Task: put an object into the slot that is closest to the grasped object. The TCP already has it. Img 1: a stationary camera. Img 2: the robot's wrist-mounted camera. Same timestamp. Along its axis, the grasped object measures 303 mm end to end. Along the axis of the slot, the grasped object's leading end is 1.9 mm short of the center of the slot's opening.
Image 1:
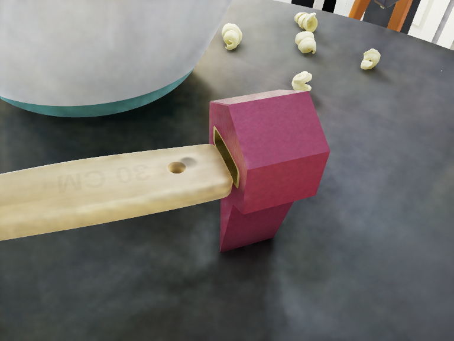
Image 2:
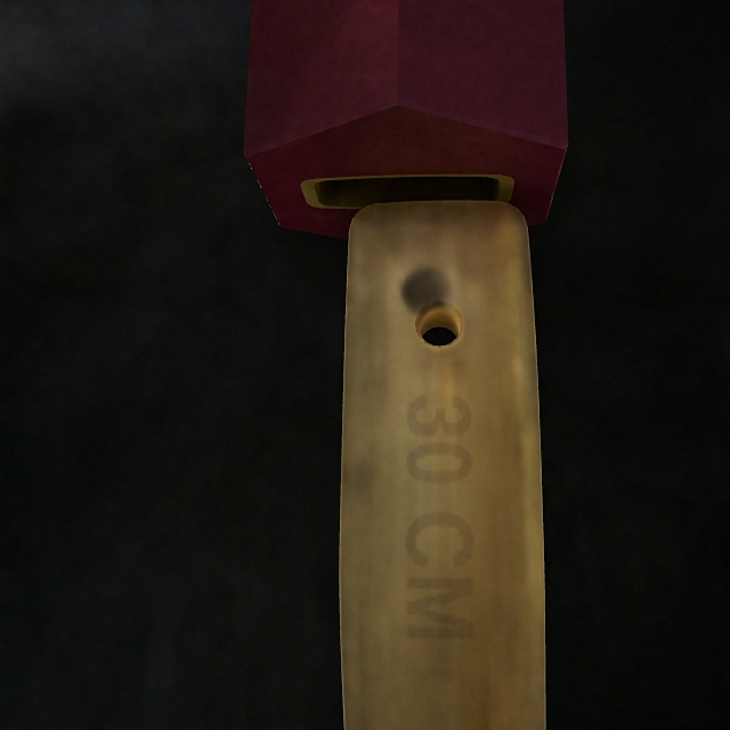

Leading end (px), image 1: x=224, y=168
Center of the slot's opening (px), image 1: x=225, y=155
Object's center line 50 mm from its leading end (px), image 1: x=90, y=189
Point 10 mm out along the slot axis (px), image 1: x=201, y=161
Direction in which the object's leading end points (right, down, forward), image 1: [0.93, -0.15, 0.34]
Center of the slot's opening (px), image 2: x=407, y=192
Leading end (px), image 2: x=436, y=210
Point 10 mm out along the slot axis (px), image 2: x=406, y=258
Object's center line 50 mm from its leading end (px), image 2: x=437, y=562
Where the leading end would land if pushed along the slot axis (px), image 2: x=436, y=198
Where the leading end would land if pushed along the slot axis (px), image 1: x=228, y=167

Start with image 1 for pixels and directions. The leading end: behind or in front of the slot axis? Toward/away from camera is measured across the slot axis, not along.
In front

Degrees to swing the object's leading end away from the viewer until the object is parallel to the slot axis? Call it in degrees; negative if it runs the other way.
-4

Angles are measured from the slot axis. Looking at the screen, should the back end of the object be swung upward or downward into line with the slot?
downward

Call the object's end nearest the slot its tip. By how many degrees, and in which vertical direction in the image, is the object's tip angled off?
3° down
